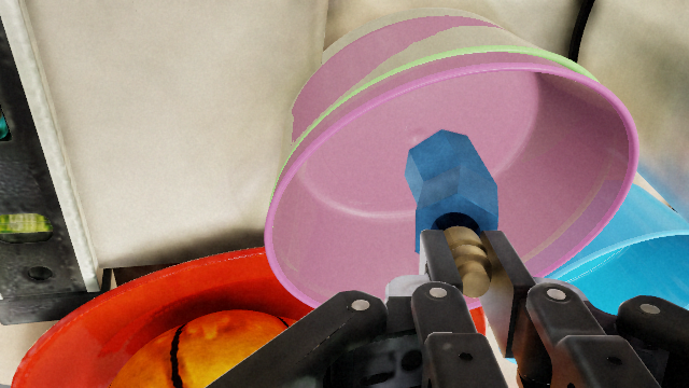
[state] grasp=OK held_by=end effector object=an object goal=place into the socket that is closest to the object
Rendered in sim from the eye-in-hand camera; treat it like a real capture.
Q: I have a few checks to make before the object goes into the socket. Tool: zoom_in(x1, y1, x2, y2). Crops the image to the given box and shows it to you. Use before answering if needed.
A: zoom_in(370, 180, 510, 320)
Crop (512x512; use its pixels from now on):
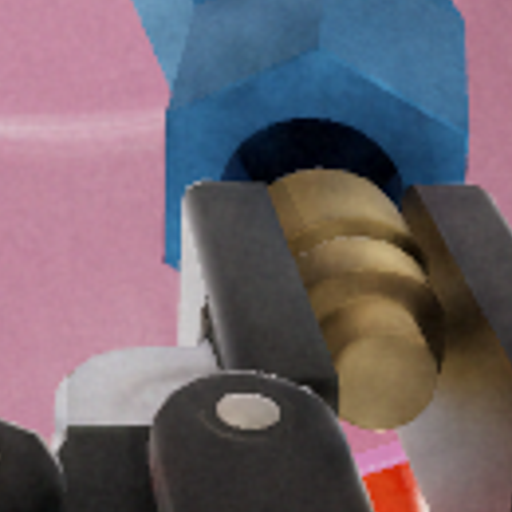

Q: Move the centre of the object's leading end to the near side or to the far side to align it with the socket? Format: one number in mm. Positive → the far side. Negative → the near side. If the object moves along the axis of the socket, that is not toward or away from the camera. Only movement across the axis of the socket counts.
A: -2.1

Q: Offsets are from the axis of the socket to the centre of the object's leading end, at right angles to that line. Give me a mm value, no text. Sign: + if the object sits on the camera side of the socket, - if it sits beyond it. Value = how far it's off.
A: -2.1

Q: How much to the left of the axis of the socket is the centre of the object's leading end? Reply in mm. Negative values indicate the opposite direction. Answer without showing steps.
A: -0.8

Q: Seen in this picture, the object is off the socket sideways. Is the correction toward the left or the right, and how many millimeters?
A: Toward the left, 0.8 mm

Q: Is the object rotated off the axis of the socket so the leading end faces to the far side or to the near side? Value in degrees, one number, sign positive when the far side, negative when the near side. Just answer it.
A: 6

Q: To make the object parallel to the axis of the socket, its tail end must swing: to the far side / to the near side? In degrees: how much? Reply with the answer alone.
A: far side, 6 degrees

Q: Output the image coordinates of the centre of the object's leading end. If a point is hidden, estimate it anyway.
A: x=315, y=249

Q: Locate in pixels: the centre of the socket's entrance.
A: x=310, y=203

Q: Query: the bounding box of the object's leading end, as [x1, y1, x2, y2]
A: [227, 166, 404, 330]

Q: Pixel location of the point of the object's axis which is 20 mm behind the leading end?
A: x=369, y=356

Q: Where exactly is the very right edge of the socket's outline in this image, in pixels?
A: x=407, y=215

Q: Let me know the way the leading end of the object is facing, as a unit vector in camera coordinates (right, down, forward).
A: [-0.01, -0.31, 0.95]

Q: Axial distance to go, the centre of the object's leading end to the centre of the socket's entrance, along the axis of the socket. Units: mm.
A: 4.6 mm

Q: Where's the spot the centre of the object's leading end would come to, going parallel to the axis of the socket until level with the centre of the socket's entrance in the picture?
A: x=318, y=224

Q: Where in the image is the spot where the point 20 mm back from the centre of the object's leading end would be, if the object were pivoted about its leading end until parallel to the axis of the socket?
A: x=302, y=374
